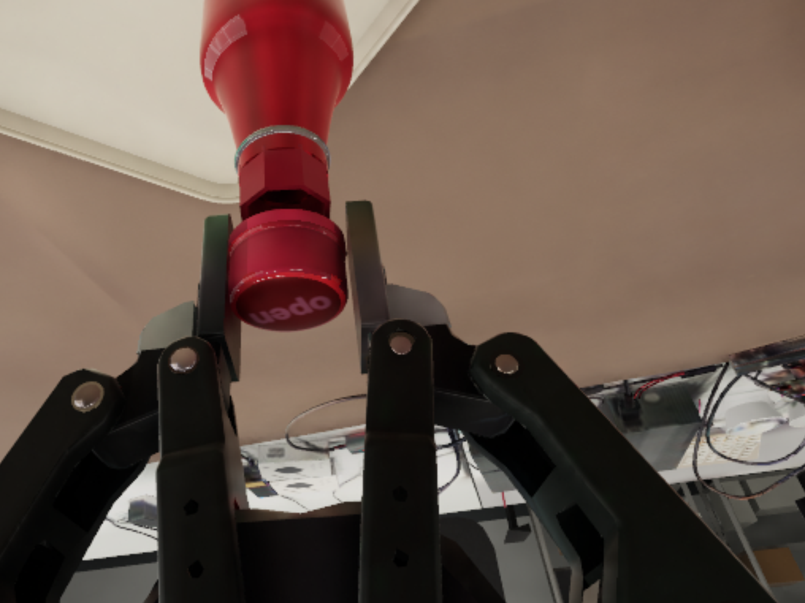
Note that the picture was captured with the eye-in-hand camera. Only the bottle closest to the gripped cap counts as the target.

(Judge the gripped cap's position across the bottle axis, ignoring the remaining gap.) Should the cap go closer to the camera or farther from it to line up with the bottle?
Closer
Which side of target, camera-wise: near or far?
Far.
